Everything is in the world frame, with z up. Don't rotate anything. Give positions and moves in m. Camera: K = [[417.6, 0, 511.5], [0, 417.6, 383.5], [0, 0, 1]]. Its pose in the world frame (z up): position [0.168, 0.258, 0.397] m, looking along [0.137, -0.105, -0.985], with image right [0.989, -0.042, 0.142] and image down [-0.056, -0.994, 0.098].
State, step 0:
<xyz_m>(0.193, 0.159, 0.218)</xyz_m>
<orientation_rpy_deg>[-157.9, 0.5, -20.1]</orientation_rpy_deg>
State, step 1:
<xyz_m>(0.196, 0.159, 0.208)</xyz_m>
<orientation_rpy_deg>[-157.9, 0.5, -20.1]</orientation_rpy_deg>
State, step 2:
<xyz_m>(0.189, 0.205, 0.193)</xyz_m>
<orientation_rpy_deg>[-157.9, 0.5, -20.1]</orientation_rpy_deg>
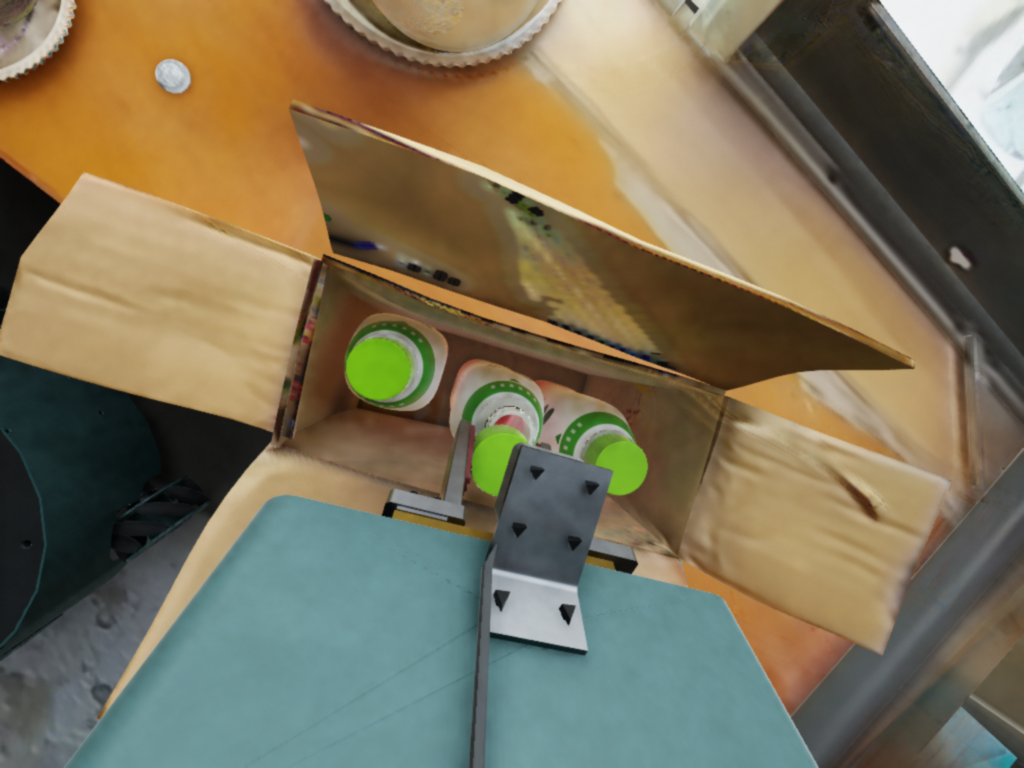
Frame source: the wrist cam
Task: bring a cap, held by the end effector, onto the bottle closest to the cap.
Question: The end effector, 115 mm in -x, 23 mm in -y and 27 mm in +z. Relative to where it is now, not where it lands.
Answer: (-0.115, -0.023, 0.027)

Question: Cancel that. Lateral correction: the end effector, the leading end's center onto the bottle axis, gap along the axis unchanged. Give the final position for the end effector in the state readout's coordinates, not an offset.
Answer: (0.196, 0.213, 0.193)
